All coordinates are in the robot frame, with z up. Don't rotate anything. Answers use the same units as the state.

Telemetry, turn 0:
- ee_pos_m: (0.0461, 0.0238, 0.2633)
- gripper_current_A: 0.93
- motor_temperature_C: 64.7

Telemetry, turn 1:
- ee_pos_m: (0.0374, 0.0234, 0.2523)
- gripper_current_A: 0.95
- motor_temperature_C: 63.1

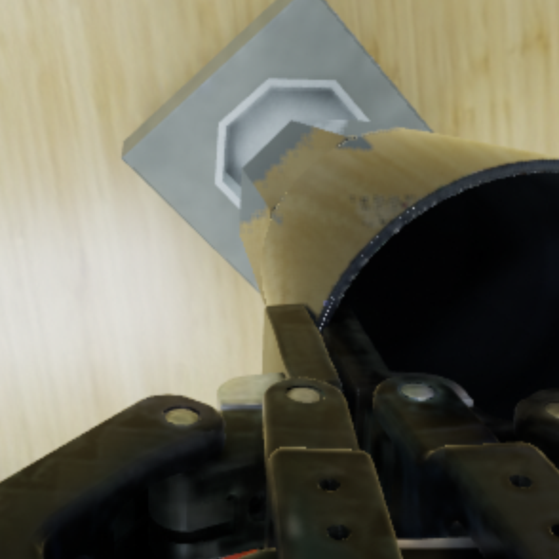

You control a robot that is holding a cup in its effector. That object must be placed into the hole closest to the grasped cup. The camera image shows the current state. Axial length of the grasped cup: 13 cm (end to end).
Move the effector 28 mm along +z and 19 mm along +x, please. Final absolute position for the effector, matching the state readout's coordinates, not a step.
(0.0564, 0.0234, 0.2803)

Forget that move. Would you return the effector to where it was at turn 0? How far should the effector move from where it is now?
(0.0087, 0.0004, 0.0110)
